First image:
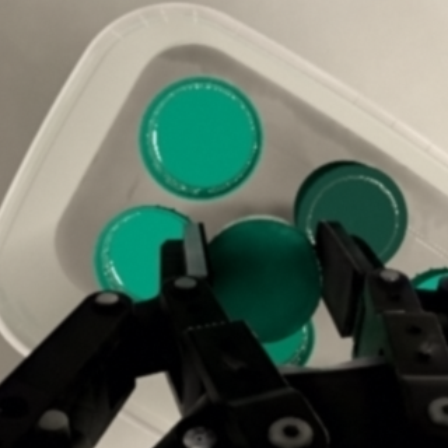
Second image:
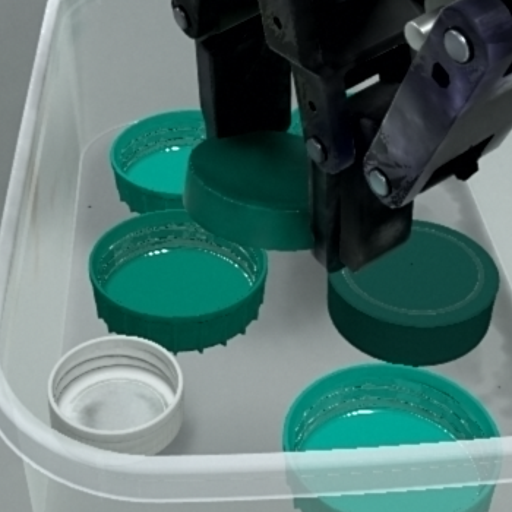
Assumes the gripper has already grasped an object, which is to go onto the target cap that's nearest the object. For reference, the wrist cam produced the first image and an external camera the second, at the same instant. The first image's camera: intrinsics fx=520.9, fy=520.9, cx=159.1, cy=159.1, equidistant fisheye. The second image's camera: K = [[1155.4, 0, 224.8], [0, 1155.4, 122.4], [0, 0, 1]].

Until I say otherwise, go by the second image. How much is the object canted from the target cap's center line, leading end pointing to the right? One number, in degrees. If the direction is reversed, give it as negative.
-6
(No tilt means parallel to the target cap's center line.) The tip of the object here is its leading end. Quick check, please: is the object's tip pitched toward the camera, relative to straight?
Yes
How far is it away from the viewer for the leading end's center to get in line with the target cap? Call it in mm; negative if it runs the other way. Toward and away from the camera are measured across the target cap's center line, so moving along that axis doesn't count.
-15.0
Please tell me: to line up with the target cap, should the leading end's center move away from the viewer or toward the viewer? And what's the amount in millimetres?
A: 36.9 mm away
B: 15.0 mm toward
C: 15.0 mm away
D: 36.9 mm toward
B
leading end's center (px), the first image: (259, 277)
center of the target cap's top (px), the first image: (257, 341)
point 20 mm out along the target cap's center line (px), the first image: (258, 368)
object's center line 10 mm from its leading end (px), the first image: (259, 283)
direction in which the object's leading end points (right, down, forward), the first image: [0.20, 0.04, 0.98]
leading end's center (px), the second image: (269, 205)
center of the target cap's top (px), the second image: (178, 258)
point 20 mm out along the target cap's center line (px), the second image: (176, 186)
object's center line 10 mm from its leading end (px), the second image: (274, 168)
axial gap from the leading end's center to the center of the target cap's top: 4.4 mm
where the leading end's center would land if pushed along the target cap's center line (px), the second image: (268, 220)
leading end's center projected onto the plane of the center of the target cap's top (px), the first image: (259, 273)
